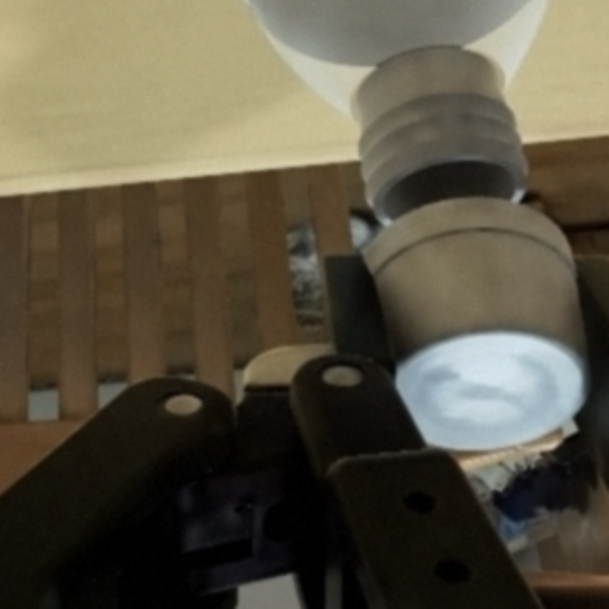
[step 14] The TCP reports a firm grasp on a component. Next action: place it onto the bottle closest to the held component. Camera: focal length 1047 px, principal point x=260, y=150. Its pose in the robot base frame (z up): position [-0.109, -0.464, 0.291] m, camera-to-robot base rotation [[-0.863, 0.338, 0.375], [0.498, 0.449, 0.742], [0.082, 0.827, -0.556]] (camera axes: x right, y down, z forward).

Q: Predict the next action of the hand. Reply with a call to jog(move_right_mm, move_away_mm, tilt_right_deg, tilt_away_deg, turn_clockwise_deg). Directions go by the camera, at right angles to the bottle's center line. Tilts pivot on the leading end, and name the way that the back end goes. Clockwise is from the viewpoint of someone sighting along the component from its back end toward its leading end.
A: jog(0.1, -0.9, 2, 15, 0)

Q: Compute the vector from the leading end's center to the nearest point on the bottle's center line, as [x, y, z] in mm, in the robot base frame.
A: [-0.4, -0.8, 0.0]

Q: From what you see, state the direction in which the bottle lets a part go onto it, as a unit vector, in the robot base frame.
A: [0.00, 0.00, -1.00]

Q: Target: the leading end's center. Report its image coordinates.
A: x=463, y=270

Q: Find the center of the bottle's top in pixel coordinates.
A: x=449, y=197

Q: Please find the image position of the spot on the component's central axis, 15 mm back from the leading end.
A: x=477, y=348

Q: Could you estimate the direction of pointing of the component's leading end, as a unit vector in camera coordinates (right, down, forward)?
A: [0.01, -0.66, 0.75]

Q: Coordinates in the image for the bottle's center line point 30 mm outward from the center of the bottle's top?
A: x=486, y=371

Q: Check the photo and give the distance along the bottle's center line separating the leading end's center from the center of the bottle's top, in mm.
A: 12.9

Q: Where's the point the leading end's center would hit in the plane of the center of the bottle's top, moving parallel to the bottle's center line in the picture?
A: x=448, y=200

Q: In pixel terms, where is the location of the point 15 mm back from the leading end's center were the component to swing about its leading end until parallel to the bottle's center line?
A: x=483, y=360
